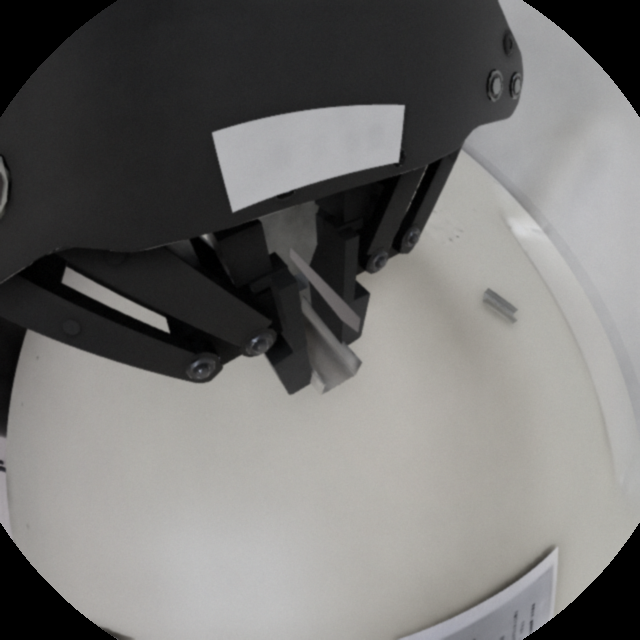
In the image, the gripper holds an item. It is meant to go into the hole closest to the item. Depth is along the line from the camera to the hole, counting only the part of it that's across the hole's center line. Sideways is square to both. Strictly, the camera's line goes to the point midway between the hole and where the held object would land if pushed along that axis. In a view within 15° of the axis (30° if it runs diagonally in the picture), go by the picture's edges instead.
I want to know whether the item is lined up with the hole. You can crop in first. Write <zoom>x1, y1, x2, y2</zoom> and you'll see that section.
<zoom>210, 210, 400, 400</zoom>
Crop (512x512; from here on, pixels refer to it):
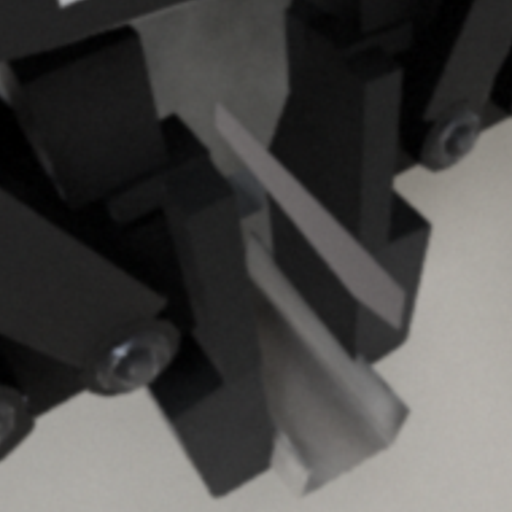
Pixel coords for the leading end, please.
(204,268)
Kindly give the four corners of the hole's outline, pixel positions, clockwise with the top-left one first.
(165,201), (262,161), (265,208), (174,249)
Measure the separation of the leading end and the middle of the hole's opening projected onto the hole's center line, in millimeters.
8.1 mm
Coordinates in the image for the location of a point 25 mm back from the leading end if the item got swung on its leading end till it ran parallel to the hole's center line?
(338,417)
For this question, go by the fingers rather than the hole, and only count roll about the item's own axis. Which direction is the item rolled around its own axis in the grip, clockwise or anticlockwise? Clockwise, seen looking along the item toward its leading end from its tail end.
clockwise
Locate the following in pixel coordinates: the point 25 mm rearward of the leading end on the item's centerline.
(337,436)
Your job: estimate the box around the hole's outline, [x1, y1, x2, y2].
[165, 161, 265, 249]
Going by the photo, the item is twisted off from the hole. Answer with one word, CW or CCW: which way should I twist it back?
CCW
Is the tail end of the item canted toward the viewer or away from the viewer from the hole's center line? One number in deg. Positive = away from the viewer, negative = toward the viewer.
7
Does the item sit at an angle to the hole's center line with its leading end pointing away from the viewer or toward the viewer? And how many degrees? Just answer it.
toward, 7°
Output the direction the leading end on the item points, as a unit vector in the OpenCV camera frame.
[-0.57, -0.66, 0.49]
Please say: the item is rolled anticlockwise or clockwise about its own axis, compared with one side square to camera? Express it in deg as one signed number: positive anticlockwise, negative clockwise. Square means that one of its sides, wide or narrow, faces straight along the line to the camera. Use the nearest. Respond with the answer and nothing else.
-29
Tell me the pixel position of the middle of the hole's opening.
(217,205)
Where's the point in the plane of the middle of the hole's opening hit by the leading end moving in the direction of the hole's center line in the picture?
(171,231)
